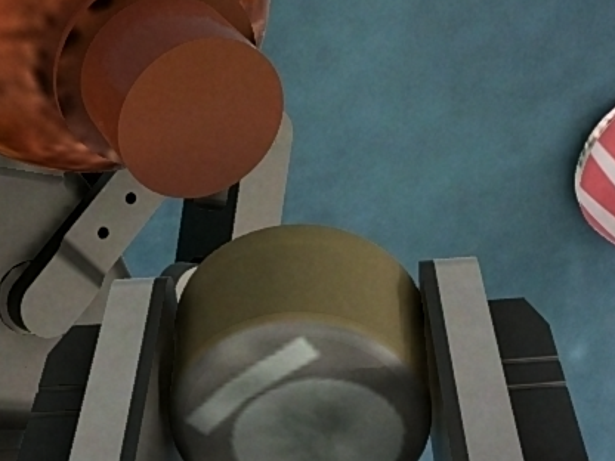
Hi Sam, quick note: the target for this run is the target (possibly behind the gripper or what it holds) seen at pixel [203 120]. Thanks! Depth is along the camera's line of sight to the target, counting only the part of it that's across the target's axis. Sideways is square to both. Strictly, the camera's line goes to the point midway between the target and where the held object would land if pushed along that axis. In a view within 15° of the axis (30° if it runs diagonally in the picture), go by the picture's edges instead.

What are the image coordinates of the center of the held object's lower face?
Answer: [301, 328]

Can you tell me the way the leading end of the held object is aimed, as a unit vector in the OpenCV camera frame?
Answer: [0.02, -0.50, 0.86]

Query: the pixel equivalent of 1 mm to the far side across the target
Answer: 5.9

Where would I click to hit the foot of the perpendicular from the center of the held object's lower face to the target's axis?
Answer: [313, 246]

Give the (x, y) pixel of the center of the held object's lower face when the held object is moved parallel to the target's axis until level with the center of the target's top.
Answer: [196, 194]

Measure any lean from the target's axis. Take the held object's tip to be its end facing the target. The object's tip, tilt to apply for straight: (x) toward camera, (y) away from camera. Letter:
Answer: x

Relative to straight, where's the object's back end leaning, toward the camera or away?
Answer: It's leaning toward the camera.

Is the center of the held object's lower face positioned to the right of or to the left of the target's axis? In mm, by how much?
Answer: left, 7.4 mm

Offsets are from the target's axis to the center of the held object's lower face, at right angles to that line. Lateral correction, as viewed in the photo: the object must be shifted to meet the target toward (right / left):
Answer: Right

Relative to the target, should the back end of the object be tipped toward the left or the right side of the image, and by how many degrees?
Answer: Toward the right side, 22 degrees

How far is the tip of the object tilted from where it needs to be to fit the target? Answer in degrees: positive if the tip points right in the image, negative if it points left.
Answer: +22°

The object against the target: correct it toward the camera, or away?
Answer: toward the camera

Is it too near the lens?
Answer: No
